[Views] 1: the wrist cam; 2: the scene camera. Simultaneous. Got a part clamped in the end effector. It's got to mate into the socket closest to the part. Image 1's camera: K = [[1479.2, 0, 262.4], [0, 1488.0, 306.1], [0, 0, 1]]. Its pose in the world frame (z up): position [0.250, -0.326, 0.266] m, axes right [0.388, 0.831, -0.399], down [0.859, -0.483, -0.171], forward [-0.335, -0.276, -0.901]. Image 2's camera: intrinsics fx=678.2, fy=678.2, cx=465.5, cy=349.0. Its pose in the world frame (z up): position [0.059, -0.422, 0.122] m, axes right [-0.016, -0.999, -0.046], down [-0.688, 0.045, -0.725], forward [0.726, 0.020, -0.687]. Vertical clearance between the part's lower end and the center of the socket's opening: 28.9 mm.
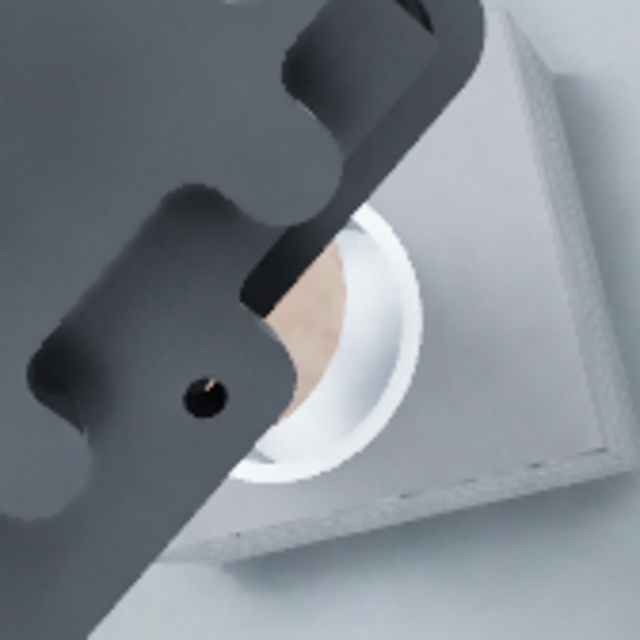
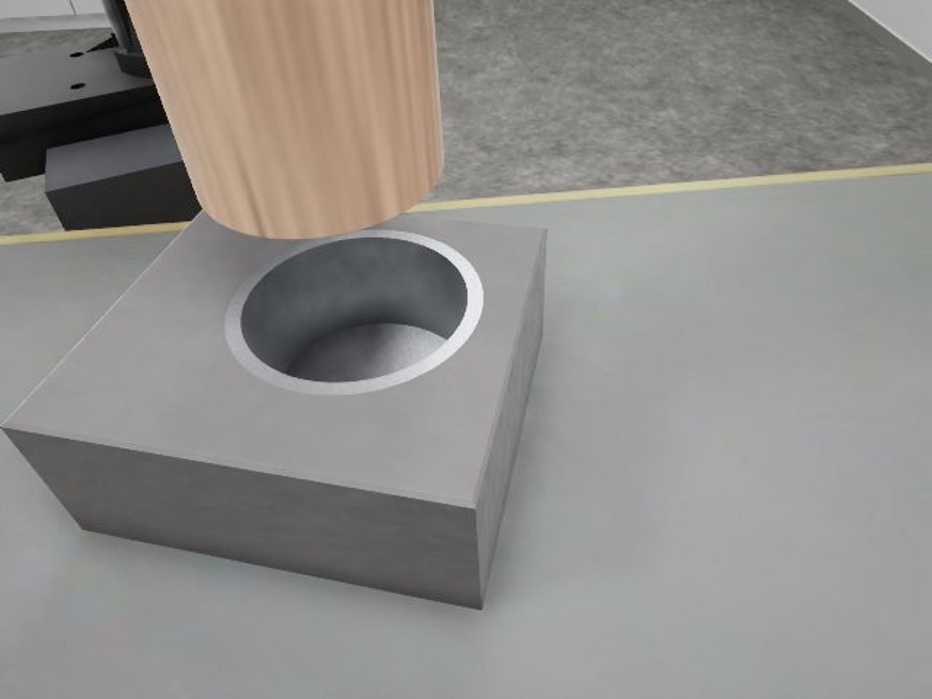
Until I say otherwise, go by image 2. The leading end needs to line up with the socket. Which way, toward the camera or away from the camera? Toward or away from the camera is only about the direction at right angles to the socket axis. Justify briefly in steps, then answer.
Image 2: leading end at [322, 169], socket at [355, 301]
Image 1: leading end at [214, 305], socket at [274, 328]
Let g be the gap along the axis, d the offset away from image 2's camera, and s the offset to the right in image 2
s ≈ -1.0 mm
In image 2 it looks 24.1 mm out along the axis: 0.79 g + 0.62 d = 24.1
In image 1 it looks 9.9 mm out along the axis: 0.42 g - 0.8 d + 0.42 s = 9.9
Solving: g = 28.8 mm, d = 2.2 mm
Answer: toward
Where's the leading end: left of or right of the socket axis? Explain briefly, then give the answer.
Leading end at [322, 169], socket at [355, 301]
Gap along the axis ≈ 28.9 mm
Pushed straight in, it lands at [348, 295]
Its miss has a component of 5.0 px left
Scale that way ≈ 4.88 px/mm
Offset = 5.0 / 4.88 = 1.0 mm
Answer: left
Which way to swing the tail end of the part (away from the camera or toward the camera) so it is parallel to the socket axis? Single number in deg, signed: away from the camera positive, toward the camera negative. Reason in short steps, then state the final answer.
Leading end at [322, 169]
20 mm back along its center line: [298, 55]
If it were straight, that would be at [298, 55]
The difference has a component of 0.8 px toward the camera
At about 2.25 px/mm, that's 0.8 / 2.25 = 0.4 mm
Its tail end leans asin(0.4 / 20) = 1° that way, so its leading end points away from the camera
Answer: 1
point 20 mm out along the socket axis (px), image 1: [226, 309]
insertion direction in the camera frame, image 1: [0.40, 0.17, 0.90]
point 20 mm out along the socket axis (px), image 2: [338, 217]
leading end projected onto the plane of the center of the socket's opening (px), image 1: [286, 334]
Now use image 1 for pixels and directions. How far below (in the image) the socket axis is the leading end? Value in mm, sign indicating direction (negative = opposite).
0.2
